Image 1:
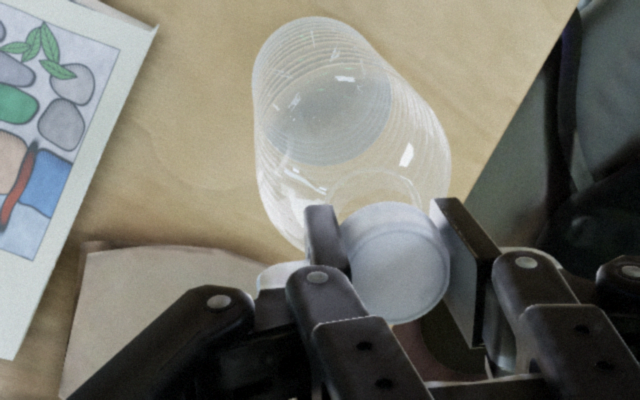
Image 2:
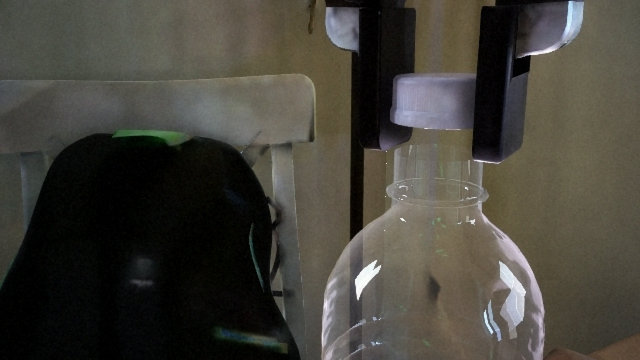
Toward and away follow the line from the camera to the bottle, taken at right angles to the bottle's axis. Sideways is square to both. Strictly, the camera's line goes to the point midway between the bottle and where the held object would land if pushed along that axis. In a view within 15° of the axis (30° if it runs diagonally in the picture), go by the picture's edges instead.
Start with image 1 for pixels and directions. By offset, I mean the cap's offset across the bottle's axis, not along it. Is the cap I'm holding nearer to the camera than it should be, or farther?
It's farther than it should be.
